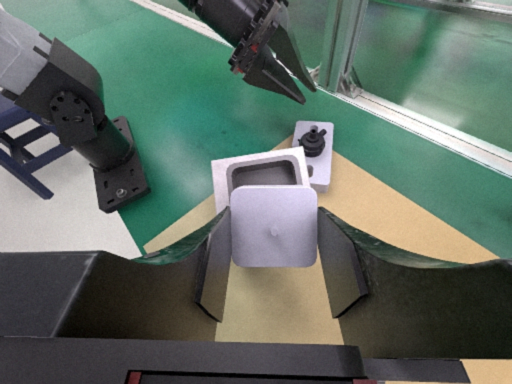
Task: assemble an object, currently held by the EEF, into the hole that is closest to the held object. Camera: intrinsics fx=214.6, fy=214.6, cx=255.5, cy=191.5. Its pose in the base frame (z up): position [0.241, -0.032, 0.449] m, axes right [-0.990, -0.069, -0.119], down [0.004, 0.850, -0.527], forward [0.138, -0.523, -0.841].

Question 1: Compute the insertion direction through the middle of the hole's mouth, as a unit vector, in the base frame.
[0.05, -0.37, -0.93]

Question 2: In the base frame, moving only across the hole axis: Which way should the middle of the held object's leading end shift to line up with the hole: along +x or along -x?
+x

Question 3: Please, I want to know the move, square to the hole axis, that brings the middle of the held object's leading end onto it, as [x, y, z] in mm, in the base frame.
[6.5, -23.3, 9.7]

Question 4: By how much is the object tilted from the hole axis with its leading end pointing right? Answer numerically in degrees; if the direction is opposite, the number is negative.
-2

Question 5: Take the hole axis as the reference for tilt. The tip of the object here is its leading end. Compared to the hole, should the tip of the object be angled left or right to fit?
Right.

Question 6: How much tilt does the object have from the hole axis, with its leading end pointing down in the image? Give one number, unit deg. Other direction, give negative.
-15

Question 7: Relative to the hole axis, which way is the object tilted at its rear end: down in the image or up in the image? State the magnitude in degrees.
Down, 15 degrees

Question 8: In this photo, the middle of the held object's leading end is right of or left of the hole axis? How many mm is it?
Right, 6.0 mm

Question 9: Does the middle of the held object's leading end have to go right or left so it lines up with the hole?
Left

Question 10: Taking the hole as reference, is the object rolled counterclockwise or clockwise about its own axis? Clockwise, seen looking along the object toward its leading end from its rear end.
Clockwise

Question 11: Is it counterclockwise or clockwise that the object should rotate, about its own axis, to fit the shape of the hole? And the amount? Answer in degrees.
Counterclockwise, 8 degrees

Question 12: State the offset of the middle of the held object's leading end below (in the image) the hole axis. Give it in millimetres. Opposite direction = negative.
25.3

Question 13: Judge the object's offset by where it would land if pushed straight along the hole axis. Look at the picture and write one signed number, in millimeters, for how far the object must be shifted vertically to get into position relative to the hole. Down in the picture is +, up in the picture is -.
-25.3 mm
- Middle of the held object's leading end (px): (272, 220)
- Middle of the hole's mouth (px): (265, 192)
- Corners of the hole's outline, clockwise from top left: (230, 168), (292, 158), (303, 218), (237, 227)
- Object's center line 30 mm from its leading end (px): (274, 231)
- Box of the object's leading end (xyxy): [234, 184, 310, 255]
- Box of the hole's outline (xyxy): [230, 158, 303, 227]
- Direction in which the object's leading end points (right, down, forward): [0.04, -0.08, 1.00]
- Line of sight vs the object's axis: 12 degrees

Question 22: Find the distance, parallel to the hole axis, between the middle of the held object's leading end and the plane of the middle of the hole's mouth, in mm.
Hard to tell from nearly end-on: probably 15 to 35 mm. A look from the side would help.
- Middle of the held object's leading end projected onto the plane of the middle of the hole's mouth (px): (272, 221)
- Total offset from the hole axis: 26.0 mm
